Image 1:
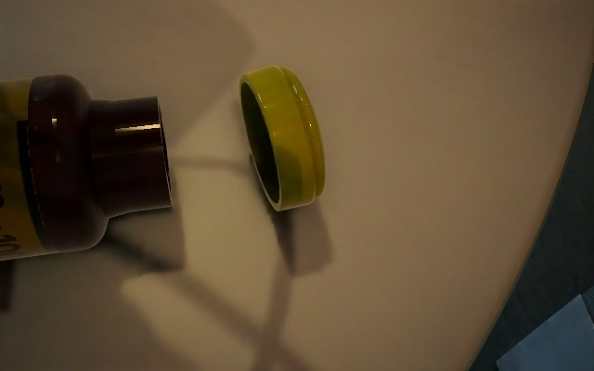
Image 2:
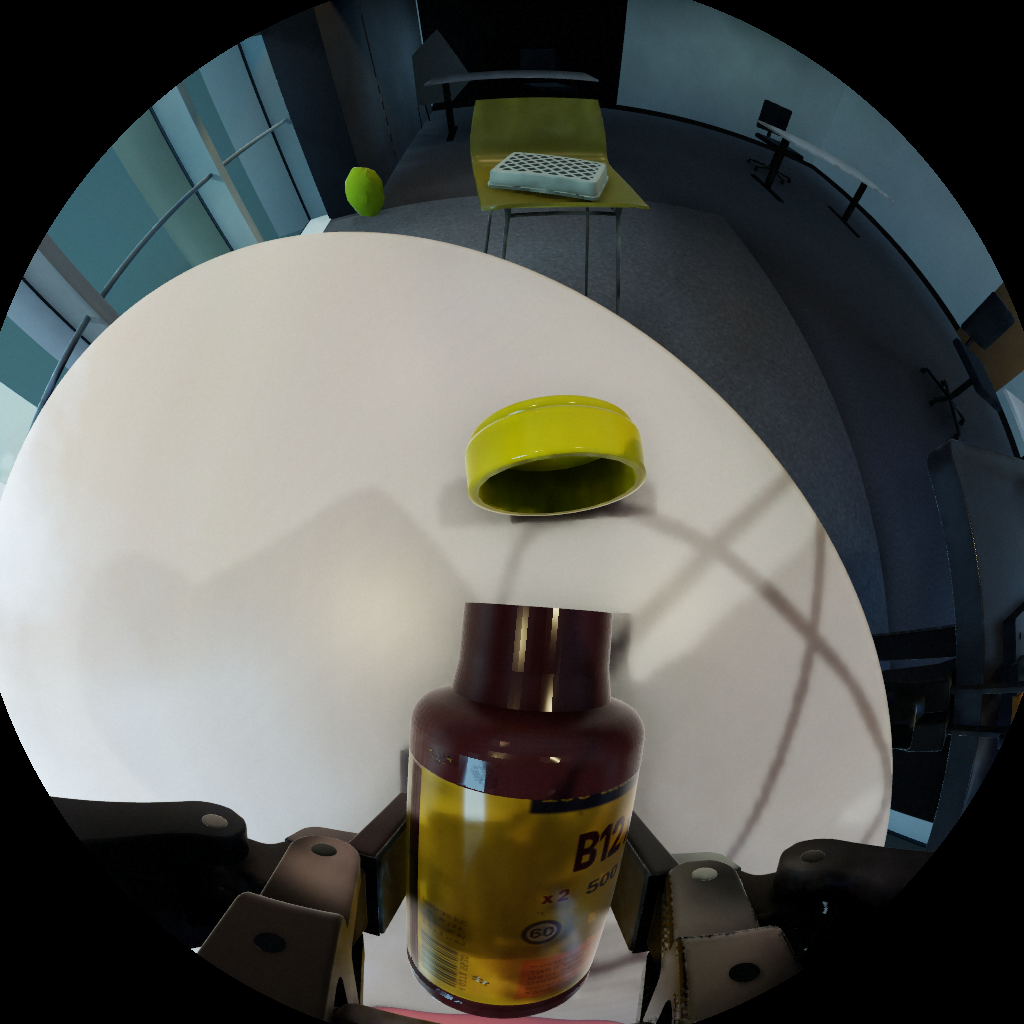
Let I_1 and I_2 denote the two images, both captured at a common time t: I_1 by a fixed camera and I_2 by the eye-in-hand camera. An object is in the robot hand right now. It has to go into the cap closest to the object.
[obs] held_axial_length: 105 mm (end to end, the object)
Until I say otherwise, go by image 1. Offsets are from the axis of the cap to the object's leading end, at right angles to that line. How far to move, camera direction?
5 mm toward the camera.

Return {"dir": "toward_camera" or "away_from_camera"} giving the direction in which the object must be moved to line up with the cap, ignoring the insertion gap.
{"dir": "toward_camera"}

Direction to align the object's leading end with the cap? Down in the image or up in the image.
down

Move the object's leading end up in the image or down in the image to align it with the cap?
down

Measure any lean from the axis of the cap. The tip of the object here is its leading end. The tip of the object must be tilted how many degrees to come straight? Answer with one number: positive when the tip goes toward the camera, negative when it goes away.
-4°

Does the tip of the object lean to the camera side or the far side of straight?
It leans to the camera side, by 4°.

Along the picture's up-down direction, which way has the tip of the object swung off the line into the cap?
Downward

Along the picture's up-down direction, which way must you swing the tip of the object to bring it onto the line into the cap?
Upward
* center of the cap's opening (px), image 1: [259, 143]
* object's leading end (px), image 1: [165, 151]
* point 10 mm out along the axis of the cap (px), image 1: [225, 152]
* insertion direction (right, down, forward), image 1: [0.94, -0.27, 0.20]
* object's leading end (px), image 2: [538, 610]
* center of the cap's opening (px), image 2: [558, 490]
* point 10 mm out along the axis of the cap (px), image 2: [563, 534]
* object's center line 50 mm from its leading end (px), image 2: [517, 822]
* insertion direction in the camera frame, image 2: [-0.07, -0.96, 0.29]
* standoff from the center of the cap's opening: 26 mm
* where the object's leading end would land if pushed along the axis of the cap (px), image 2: [528, 495]
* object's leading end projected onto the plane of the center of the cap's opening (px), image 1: [252, 128]

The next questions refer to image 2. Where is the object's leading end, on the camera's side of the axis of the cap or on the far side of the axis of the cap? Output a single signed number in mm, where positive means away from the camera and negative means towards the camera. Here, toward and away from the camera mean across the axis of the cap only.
1

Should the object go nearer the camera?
Yes

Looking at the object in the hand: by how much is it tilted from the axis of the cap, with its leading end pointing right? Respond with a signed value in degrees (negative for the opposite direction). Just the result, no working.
9

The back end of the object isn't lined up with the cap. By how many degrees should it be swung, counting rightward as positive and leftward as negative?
+9°

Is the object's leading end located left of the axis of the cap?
yes
